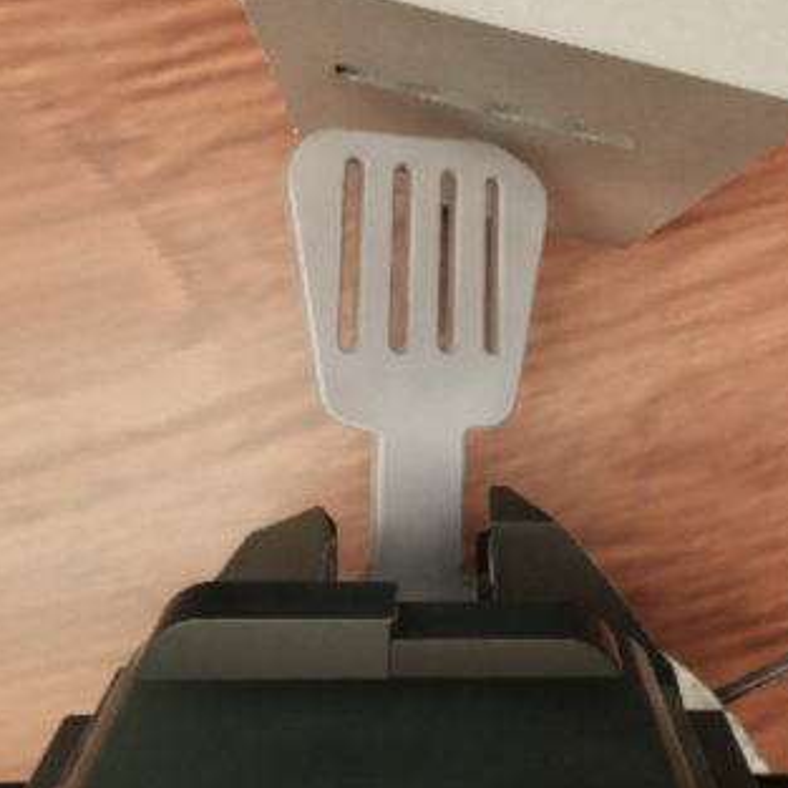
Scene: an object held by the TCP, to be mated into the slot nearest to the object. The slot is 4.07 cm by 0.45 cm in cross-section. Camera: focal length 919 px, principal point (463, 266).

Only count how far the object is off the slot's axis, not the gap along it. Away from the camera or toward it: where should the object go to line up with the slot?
Toward it
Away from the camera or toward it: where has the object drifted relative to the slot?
Away from it
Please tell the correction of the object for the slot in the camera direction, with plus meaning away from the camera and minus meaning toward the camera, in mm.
-8.5 mm
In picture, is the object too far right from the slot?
No
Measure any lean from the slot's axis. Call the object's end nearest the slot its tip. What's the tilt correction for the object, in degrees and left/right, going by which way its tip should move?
12° right
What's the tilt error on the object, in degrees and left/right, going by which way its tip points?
12° left
